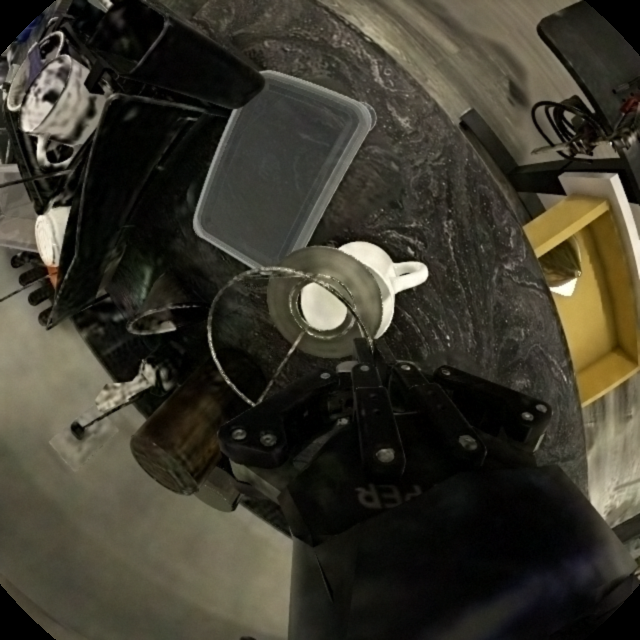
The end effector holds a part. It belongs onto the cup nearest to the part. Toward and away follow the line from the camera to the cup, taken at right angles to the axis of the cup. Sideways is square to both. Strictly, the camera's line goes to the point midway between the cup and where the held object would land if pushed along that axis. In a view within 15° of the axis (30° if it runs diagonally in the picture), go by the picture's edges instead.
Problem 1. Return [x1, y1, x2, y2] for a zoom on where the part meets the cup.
[210, 210, 420, 420]
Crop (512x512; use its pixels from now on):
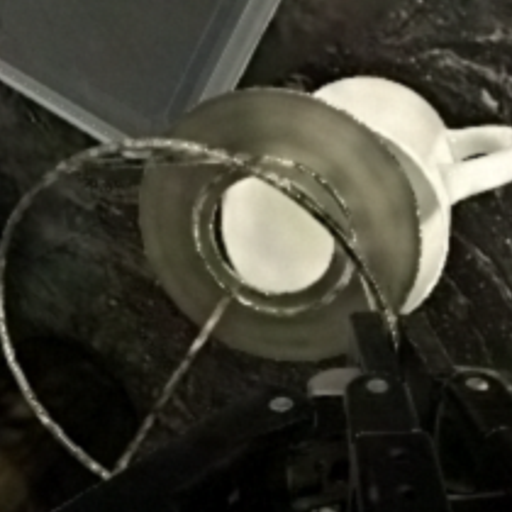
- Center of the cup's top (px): (330, 232)
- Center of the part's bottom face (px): (272, 234)
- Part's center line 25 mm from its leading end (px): (248, 266)
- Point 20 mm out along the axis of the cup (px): (317, 258)
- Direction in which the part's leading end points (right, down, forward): [0.30, -0.43, 0.85]
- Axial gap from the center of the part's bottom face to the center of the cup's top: 3.7 mm
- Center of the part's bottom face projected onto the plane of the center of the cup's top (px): (275, 230)
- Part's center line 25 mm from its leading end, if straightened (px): (250, 267)
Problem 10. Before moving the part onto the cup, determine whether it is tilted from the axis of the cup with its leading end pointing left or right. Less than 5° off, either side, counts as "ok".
ok
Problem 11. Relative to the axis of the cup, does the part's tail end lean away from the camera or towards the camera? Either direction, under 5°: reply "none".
none
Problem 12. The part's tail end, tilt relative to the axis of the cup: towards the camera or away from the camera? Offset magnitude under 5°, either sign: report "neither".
neither
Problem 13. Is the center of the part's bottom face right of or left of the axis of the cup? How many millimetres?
16.1 mm left
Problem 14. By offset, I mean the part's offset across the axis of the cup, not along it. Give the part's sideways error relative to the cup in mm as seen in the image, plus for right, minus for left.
-16.1 mm
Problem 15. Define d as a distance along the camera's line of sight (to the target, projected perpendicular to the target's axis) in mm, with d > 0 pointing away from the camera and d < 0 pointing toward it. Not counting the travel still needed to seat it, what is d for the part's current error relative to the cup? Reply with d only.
10.0
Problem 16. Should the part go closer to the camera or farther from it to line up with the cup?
Closer
